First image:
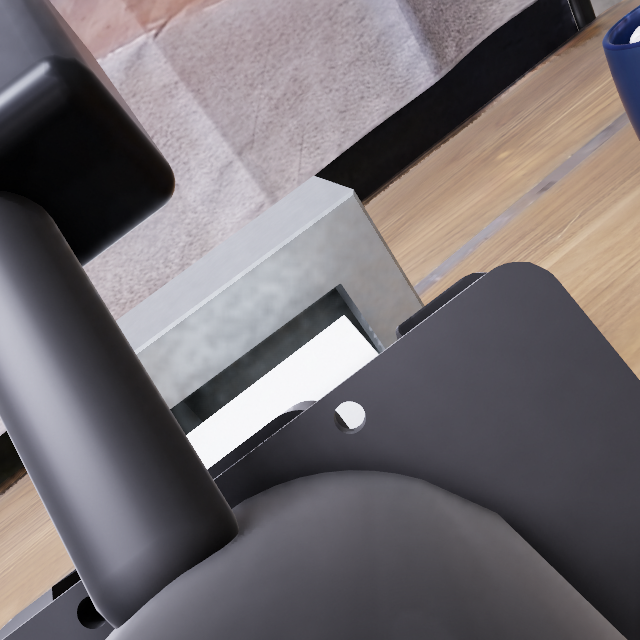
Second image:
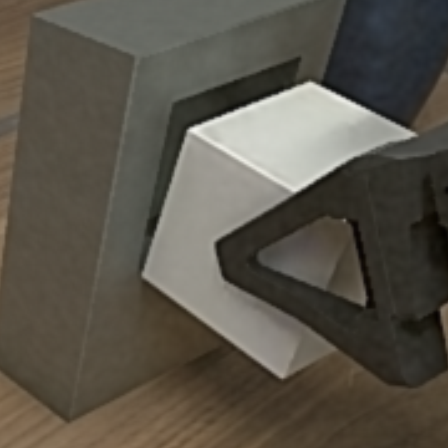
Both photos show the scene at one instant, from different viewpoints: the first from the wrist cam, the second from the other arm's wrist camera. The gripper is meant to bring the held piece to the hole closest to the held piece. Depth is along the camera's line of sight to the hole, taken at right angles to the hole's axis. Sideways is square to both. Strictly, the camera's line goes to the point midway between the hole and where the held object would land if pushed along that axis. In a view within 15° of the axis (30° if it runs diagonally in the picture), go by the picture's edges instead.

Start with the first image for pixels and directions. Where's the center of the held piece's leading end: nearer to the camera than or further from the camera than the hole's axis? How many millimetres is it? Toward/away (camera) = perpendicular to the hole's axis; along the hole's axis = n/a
Further, 3 mm
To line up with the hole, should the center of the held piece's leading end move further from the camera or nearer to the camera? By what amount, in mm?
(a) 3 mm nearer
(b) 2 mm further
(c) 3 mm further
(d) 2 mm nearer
a
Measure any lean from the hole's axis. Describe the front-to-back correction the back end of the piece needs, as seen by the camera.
Leaning toward the camera
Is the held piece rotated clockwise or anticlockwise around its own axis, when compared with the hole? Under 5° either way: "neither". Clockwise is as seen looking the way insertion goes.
neither
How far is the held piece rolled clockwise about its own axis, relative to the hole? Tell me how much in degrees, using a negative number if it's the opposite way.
-1
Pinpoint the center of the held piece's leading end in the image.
(317, 438)
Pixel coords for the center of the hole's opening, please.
(313, 421)
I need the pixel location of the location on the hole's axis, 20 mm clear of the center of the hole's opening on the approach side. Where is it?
(329, 453)
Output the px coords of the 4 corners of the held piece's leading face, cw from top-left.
(178, 440), (343, 314), (433, 437), (295, 543)
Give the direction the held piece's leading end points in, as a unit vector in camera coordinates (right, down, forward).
[-0.31, -0.40, 0.86]
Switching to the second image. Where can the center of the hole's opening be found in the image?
(217, 166)
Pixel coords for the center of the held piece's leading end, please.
(223, 181)
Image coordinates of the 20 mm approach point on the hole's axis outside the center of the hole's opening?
(263, 188)
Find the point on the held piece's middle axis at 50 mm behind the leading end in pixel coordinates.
(340, 252)
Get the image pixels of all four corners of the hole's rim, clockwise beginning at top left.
(172, 102), (301, 55), (255, 220), (136, 274)
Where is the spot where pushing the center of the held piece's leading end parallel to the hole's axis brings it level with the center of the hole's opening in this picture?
(212, 175)
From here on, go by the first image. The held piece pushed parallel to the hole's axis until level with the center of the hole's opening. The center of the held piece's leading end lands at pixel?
(313, 431)
